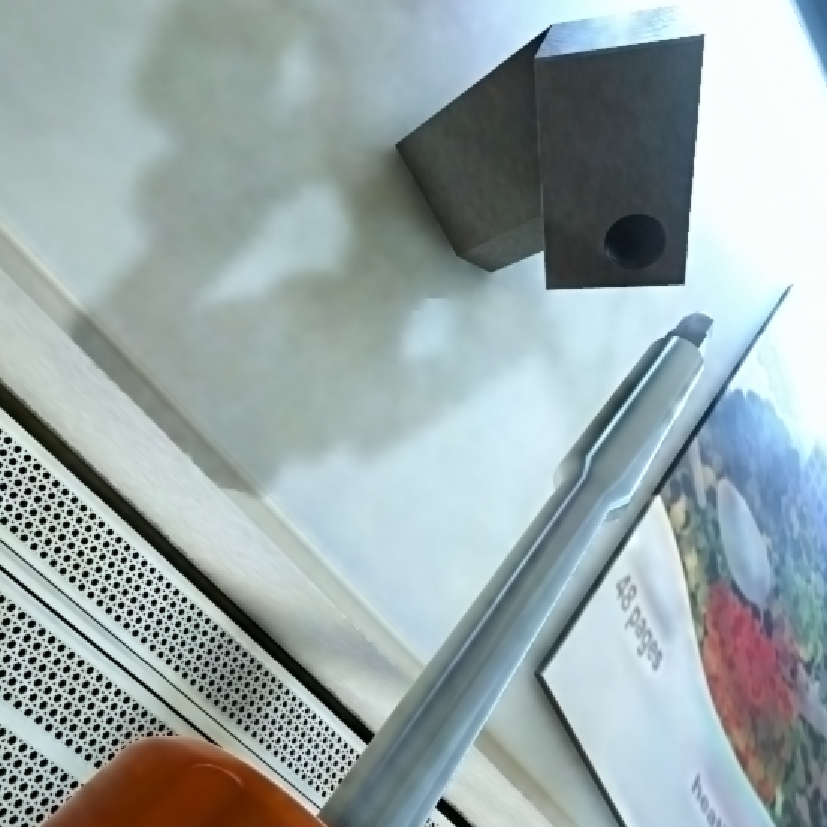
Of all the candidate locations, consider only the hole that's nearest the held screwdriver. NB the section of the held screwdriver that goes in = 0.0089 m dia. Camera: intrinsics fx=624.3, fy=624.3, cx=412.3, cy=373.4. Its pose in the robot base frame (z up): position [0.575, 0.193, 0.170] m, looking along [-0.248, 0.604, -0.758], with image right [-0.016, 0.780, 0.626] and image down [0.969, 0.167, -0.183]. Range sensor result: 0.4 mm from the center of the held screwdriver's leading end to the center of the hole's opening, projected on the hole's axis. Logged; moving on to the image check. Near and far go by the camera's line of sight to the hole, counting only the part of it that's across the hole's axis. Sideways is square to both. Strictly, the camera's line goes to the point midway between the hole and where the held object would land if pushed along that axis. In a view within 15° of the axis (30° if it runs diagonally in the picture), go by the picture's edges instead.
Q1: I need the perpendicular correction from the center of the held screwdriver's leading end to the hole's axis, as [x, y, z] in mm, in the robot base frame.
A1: [-10.8, -15.9, -3.3]
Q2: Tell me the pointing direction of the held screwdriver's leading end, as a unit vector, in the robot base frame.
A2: [-0.58, 0.81, -0.12]
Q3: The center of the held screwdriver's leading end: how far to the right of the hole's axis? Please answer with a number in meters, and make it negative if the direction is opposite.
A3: 0.0090
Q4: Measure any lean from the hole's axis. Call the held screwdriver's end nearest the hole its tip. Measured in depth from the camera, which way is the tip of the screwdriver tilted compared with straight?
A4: Away from the camera
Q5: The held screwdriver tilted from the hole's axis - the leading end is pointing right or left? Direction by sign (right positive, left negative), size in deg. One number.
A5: 17
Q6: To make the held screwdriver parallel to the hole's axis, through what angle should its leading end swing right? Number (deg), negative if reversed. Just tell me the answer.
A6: -17
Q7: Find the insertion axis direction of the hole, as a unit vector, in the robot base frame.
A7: [-0.74, 0.57, -0.34]
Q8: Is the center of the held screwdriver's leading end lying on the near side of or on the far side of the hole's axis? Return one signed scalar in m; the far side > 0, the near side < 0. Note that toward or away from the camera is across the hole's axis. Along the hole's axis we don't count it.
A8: 0.0173
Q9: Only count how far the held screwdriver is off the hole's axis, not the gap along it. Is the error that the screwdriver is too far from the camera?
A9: Yes
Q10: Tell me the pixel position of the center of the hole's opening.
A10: (634, 242)
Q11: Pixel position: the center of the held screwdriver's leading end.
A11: (704, 316)
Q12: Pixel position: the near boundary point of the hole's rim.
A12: (629, 215)
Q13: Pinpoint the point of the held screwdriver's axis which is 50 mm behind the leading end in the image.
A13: (615, 450)
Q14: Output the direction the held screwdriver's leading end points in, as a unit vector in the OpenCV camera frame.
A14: [0.56, -0.40, 0.72]
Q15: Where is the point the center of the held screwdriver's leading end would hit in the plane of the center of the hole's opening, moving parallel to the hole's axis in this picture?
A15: (703, 315)
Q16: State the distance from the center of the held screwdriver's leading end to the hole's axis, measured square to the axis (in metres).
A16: 0.0195 m
